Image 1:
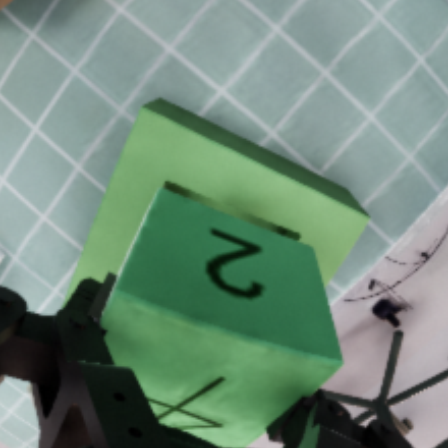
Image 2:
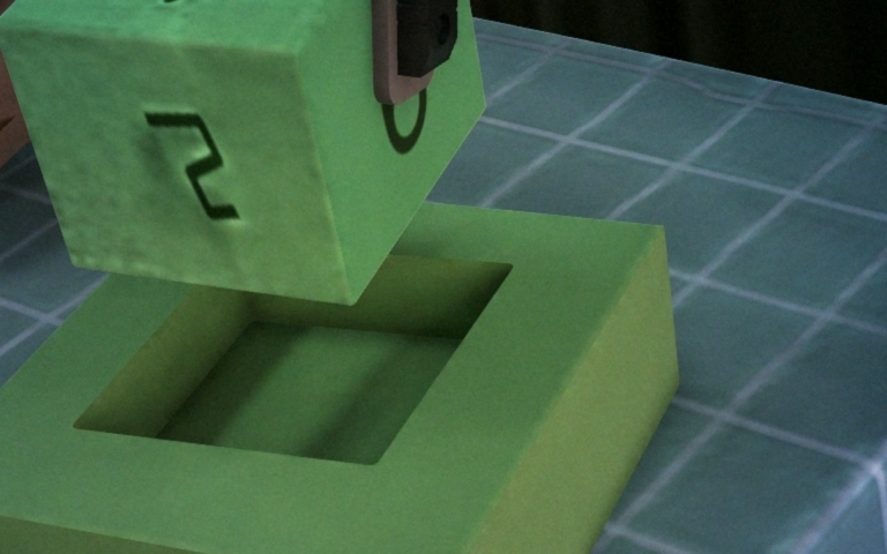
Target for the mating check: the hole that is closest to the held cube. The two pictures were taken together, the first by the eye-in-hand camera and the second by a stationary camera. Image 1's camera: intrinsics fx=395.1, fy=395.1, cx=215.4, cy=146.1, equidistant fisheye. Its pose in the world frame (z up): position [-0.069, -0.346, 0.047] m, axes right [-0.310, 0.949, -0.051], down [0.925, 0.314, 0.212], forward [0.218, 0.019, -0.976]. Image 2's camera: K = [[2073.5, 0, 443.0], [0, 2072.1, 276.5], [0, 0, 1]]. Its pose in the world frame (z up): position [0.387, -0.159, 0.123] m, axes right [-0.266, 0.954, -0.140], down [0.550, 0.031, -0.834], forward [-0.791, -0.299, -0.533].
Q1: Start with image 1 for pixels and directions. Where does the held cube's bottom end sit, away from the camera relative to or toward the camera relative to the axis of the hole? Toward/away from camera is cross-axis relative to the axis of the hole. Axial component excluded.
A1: toward
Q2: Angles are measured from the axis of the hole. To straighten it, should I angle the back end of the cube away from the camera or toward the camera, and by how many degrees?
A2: Toward the camera, 6.9 degrees
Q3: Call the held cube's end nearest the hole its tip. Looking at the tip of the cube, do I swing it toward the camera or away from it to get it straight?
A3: Away
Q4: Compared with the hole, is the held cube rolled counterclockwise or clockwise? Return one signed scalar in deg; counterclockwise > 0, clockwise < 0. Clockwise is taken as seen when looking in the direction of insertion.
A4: -0.9
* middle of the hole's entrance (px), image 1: [202, 268]
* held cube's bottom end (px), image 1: [201, 280]
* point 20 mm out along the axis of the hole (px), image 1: [199, 289]
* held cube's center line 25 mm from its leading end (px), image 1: [195, 319]
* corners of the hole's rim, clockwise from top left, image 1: [169, 173], [301, 235], [230, 344], [113, 293]
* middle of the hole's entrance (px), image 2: [300, 343]
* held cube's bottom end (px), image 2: [285, 186]
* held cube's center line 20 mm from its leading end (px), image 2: [267, 113]
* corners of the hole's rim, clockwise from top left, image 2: [240, 234], [514, 265], [370, 475], [70, 426]
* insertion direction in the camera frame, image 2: [0.14, 0.83, 0.53]
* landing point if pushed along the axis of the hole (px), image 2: [311, 309]
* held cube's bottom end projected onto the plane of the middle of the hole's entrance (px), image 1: [206, 246]
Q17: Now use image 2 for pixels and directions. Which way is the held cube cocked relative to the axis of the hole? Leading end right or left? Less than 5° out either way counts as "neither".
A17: neither
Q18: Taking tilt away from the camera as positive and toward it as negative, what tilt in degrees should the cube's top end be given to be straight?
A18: +6.8°
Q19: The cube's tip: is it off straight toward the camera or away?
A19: Away, by 6.8°.
